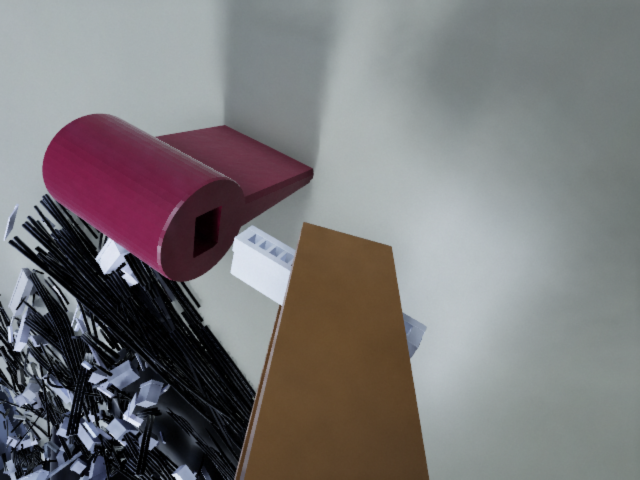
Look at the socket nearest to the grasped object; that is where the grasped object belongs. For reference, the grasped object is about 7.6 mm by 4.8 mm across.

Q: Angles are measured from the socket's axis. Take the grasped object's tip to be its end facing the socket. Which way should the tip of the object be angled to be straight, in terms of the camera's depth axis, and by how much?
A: Away from the camera, 3°
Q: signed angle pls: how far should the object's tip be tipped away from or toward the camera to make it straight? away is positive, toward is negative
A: +3°
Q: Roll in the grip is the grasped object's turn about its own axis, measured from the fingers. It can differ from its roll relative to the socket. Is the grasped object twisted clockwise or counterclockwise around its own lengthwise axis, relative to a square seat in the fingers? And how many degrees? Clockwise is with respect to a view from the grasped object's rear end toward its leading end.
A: 0°
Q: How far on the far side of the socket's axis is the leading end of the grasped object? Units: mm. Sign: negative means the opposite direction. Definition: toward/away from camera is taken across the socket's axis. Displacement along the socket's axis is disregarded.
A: -4.8
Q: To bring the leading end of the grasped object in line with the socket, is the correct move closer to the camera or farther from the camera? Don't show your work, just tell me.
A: farther
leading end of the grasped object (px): (239, 248)
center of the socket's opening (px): (207, 232)
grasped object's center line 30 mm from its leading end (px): (404, 348)
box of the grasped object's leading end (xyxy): [227, 224, 252, 272]
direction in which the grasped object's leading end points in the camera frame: [-0.84, -0.47, 0.25]
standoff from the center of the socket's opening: 9.9 mm
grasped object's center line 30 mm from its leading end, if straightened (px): (404, 349)
